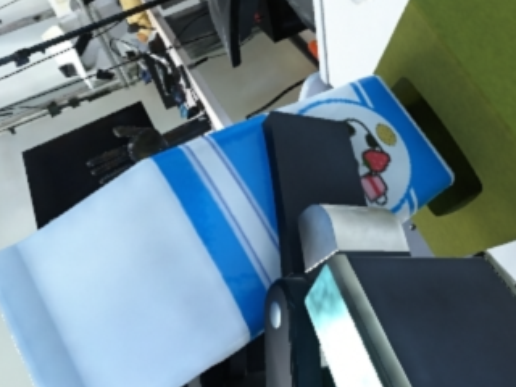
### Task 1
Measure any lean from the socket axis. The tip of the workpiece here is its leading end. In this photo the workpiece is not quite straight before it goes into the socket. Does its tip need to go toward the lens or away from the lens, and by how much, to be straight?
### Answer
Toward the lens, 25°
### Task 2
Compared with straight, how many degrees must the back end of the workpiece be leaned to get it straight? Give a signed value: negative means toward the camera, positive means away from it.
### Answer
+25°
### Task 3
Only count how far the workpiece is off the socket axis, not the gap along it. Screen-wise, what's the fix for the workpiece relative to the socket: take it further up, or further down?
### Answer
Take it further down on the screen.
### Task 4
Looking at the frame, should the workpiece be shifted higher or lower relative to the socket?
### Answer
Lower
